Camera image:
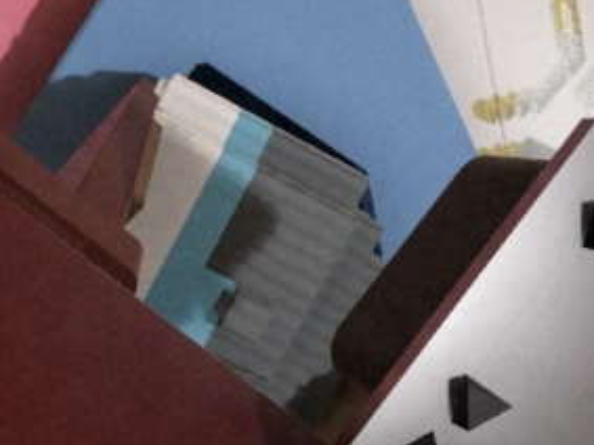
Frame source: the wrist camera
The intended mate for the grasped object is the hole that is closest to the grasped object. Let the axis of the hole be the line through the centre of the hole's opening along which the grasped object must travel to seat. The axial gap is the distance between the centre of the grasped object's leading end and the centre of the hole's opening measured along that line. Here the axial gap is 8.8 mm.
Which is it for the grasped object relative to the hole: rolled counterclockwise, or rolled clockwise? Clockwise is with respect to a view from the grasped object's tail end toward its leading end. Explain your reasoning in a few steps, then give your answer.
Across its leading end, its midline runs from (114, 175) to (355, 299)
Matched to the hole, that would run from (121, 163) to (348, 311)
So it's rolled about 6° counterclockwise
Answer: Counterclockwise

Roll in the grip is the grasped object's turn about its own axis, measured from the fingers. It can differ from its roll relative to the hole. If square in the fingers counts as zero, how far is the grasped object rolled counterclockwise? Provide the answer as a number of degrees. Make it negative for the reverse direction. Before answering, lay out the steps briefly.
Across its leading end, its midline runs from (114, 175) to (355, 299)
Square in the fingers, that would run from (131, 149) to (337, 324)
So it's rolled about 13° counterclockwise
Answer: 13

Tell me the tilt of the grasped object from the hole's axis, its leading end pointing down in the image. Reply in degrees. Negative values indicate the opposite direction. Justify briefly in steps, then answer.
Leading end at (236, 238)
20 mm back along its center line: (240, 261)
If it were straight, that would be at (238, 259)
The difference has a component of 2.6 px down in the image
At about 6.47 px/mm, that's 2.6 / 6.47 = 0.4 mm
Its tail end leans asin(0.4 / 20) = 1° that way, so its leading end points up in the image
Answer: -1

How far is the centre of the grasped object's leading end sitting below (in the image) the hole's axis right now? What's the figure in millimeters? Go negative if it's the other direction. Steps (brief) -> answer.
Leading end at (236, 238), hole at (246, 228)
Gap along the axis ≈ 8.8 mm
Pushed straight in, it lands at (236, 231)
Its miss has a component of 2.7 px down in the image
Scale that way ≈ 5.48 px/mm
Offset = 2.7 / 5.48 = 0.5 mm
Answer: 0.5

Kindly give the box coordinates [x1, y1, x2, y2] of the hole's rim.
[95, 63, 378, 389]

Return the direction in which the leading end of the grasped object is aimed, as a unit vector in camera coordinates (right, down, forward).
[-0.06, -0.19, 0.98]

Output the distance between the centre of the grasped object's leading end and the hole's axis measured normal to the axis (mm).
1.9 mm
